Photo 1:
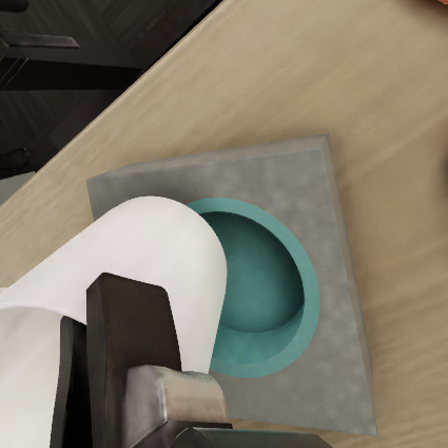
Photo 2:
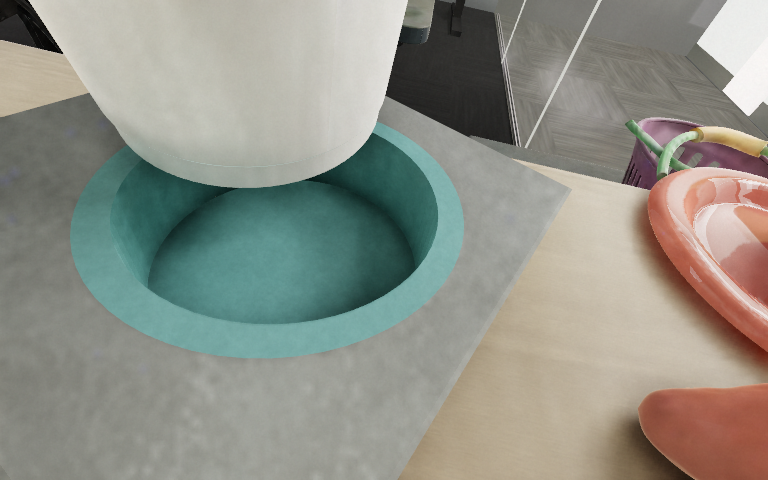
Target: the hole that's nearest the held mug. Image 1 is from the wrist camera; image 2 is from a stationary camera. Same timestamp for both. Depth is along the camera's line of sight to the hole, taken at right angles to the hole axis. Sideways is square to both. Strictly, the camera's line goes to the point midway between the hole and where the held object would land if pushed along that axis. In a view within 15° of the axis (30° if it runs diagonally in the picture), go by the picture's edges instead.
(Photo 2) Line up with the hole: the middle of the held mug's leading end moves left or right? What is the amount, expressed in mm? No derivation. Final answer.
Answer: right, 6.5 mm
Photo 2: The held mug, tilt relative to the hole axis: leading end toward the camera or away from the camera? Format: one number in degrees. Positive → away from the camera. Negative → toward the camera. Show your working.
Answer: Leading end at (255, 94)
20 mm back along its center line: (244, 16)
If it were straight, that would be at (247, 9)
The difference has a component of 5.4 px toward the camera
At about 1.64 px/mm, that's 5.4 / 1.64 = 3.3 mm
Its rear end leans asin(3.3 / 20) = 9° that way, so its leading end points away from the camera
=> 9
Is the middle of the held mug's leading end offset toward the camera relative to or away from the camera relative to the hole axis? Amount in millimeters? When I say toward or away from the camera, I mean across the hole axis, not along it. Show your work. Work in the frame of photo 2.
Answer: Photo 2: leading end at (255, 94), hole at (290, 191)
Photo 1: leading end at (158, 263), hole at (225, 288)
Let g be the gap along the axis, d the offset away from photo 2's camera, and s the offset to the right in photo 2
s ≈ -6.5 mm
In photo 2 it looks 25.0 mm out along the axis: 0.76 g + 0.65 d + 0.03 s = 25.0
In photo 1 it looks -30.6 mm across the axis (right is positive): -1.0 d + 0.01 s = -30.6
Solving: g = 7.0 mm, d = 30.5 mm
=> away, 30.5 mm
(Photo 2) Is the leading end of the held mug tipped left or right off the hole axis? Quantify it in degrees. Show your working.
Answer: Leading end at (255, 94)
20 mm back along its center line: (244, 16)
If it were straight, that would be at (247, 9)
The difference has a component of 3.7 px left
At about 4.84 px/mm, that's 3.7 / 4.84 = 0.8 mm
Its rear end leans asin(0.8 / 20) = 2° that way, so its leading end points right
=> right, 2 degrees
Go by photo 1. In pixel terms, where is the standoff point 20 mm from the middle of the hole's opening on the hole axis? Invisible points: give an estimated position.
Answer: (211, 311)
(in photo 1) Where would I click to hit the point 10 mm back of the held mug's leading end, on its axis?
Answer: (150, 275)
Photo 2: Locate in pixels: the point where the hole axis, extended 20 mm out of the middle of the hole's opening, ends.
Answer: (287, 111)
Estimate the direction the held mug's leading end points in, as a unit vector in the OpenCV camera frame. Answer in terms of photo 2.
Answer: [-0.15, 0.54, 0.83]
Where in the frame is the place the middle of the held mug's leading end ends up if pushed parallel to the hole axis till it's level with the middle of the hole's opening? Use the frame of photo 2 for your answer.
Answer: (257, 118)
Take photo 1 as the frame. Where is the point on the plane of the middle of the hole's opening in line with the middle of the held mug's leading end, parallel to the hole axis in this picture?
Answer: (164, 257)
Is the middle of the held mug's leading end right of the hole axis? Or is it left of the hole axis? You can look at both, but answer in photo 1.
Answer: left
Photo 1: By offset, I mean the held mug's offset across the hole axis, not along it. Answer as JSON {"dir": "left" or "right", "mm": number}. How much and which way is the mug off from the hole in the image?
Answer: {"dir": "left", "mm": 29.4}
